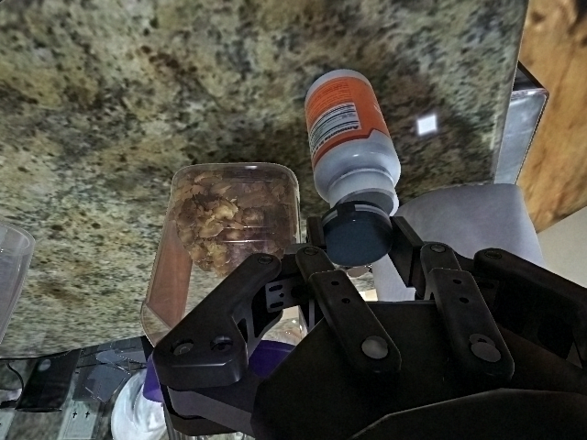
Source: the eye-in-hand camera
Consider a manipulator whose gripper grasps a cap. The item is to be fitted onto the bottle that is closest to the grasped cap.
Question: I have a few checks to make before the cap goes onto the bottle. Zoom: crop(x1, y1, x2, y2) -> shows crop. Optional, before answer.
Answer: crop(300, 110, 460, 270)
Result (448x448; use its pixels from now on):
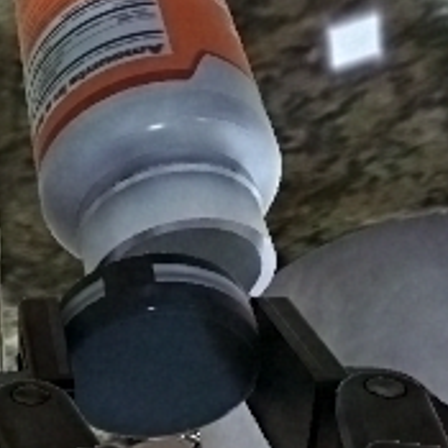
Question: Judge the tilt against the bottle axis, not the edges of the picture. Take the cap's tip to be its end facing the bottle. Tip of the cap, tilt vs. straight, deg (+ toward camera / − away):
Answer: -9.5°
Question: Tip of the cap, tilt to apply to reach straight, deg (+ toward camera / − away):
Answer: 9.5°
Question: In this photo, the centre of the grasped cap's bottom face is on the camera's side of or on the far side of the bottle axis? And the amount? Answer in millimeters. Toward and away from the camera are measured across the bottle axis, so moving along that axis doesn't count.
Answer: far side, 4.3 mm
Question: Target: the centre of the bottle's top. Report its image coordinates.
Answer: (181, 280)
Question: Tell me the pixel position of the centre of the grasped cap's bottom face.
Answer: (148, 325)
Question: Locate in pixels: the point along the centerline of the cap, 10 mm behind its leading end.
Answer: (156, 363)
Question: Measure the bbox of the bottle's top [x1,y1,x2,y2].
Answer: [88, 218, 276, 333]
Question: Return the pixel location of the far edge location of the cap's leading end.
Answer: (163, 386)
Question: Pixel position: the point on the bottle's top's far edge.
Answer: (190, 330)
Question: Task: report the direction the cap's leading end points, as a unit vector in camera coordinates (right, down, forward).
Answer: [0.00, -0.70, 0.71]
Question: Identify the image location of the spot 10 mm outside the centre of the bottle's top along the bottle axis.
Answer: (191, 322)
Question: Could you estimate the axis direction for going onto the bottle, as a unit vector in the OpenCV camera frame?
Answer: [-0.05, -0.80, 0.59]
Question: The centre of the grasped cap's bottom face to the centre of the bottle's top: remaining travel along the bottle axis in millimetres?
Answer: 5.8 mm
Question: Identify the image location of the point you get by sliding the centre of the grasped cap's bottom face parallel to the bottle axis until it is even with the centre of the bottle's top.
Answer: (143, 301)
